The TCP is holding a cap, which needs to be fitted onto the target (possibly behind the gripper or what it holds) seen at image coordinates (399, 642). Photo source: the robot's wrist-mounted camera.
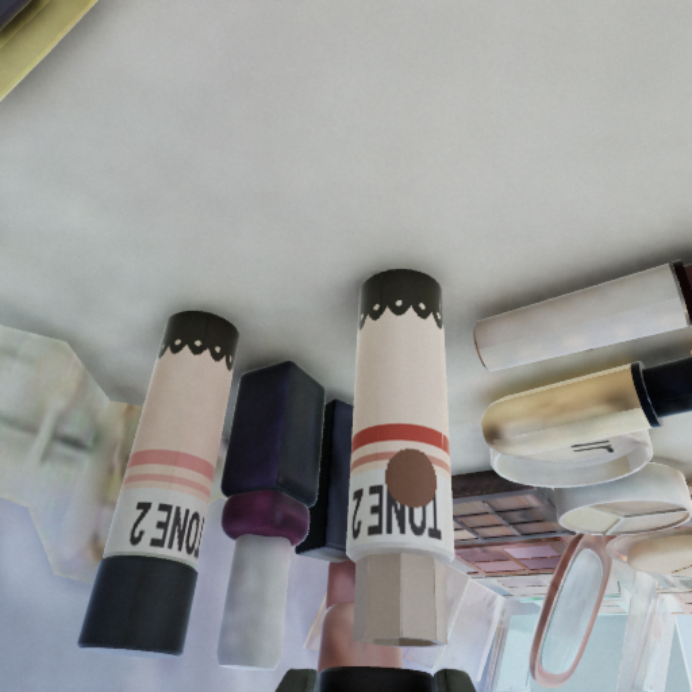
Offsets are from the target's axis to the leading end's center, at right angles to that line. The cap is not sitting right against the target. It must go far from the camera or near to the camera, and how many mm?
Near to the camera, by 7.2 mm.
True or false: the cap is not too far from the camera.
False
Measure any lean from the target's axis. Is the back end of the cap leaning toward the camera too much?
Yes
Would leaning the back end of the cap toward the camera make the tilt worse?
Yes
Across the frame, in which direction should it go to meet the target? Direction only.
right
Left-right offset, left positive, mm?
3.8 mm
